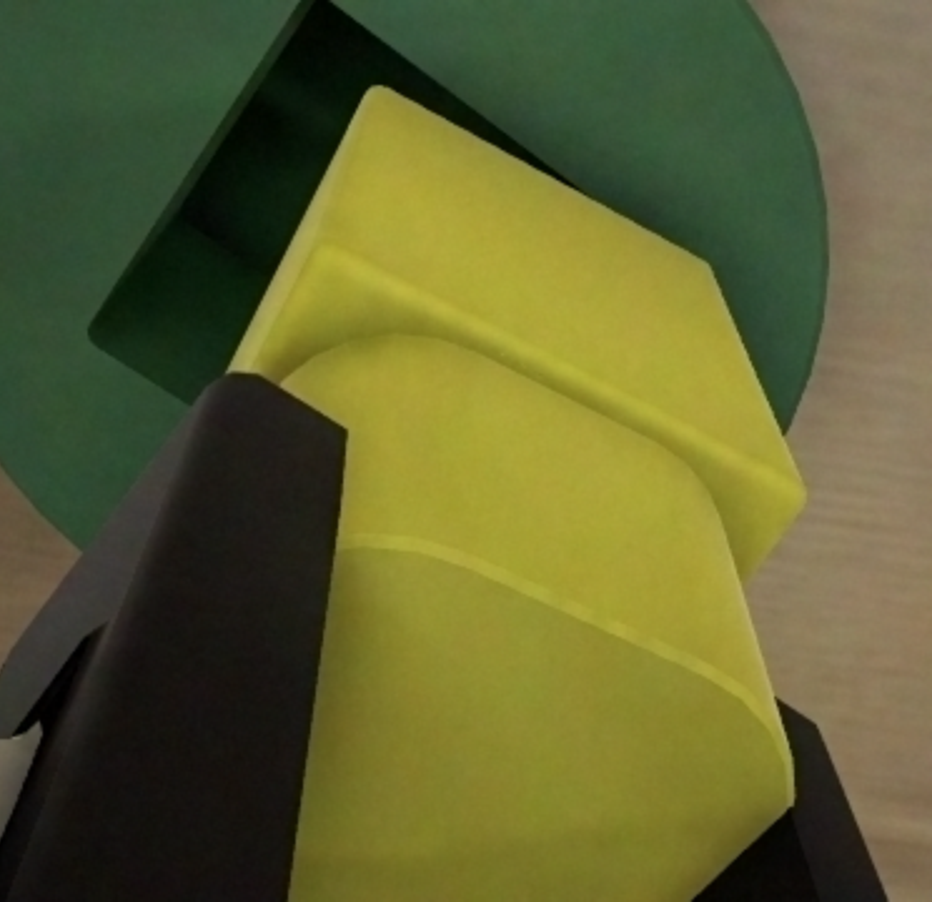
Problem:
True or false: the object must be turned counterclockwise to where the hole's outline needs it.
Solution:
False
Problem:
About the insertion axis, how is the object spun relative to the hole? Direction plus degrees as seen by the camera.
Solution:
CCW 8°
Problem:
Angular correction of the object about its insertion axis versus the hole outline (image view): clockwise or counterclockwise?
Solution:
clockwise
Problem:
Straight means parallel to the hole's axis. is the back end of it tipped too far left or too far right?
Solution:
right
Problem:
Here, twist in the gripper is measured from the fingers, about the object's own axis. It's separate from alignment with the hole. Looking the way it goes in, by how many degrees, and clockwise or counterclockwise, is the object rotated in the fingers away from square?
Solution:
It's rotated 8° counterclockwise away from square.
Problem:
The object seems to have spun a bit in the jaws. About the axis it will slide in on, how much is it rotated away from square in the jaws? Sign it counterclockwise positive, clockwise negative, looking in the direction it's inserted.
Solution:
8°
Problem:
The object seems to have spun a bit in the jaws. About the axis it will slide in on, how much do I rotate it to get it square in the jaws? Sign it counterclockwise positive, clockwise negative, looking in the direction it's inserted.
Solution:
-8°
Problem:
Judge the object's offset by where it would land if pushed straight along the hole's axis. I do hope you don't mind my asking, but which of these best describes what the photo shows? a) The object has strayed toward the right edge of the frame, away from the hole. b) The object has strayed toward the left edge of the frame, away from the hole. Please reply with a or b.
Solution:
a
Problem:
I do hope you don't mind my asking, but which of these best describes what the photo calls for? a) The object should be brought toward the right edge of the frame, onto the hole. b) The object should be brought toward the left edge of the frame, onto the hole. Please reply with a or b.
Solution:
b
